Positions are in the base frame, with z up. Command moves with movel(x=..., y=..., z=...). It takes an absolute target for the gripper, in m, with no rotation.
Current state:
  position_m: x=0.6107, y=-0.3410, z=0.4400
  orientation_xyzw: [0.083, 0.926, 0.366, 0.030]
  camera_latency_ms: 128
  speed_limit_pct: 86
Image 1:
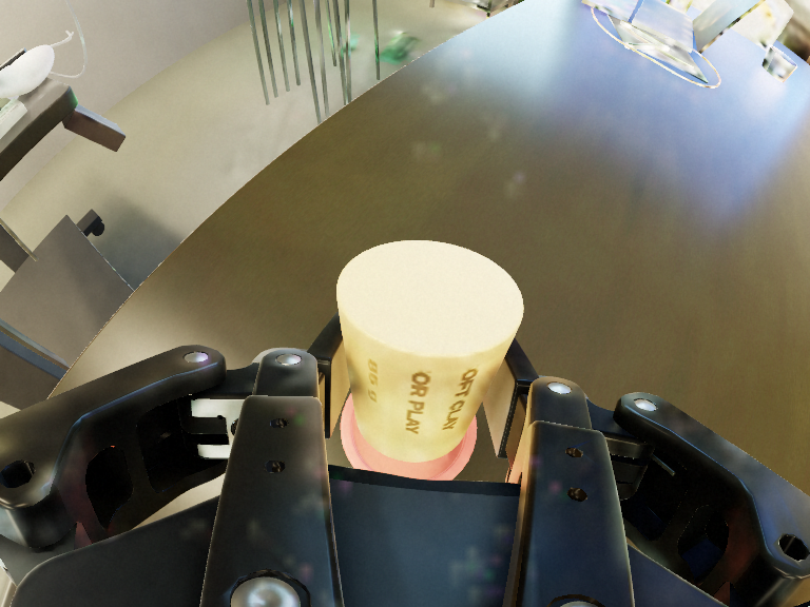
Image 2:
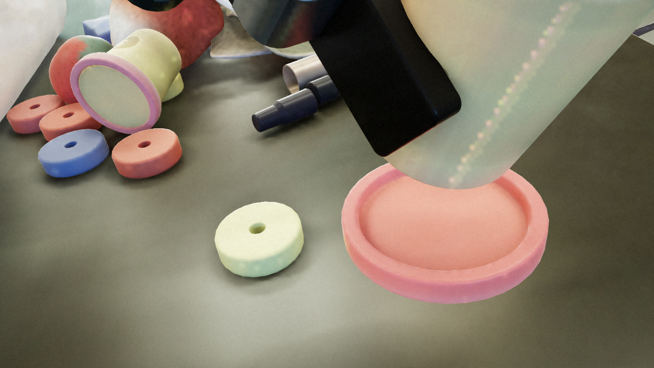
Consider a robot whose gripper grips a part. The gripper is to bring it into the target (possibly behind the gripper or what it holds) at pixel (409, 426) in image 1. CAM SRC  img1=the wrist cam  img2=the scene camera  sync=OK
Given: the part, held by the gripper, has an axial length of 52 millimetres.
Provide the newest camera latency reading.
128 ms
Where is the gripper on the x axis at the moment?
0.6107 m
